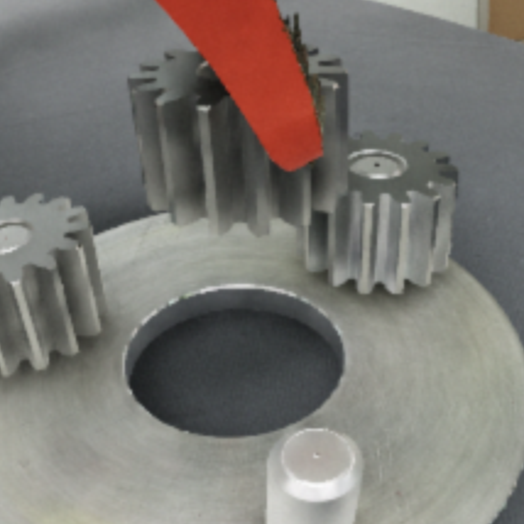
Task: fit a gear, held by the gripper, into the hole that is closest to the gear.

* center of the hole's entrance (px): [234, 351]
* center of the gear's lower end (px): [245, 183]
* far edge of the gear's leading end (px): [240, 141]
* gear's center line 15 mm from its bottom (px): [241, 116]
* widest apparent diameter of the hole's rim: 221 px
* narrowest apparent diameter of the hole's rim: 149 px
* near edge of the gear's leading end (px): [251, 238]
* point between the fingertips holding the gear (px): [245, 96]
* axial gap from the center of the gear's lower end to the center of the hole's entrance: 36.7 mm
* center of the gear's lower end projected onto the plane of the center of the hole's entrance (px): [253, 321]
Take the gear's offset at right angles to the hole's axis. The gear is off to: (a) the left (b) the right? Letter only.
b
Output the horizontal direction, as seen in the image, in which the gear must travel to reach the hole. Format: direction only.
left
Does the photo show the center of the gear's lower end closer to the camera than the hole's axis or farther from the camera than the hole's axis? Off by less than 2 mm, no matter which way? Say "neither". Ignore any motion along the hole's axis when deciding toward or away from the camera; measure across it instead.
farther
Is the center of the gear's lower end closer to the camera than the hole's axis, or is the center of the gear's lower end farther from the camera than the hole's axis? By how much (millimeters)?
farther, 10.6 mm
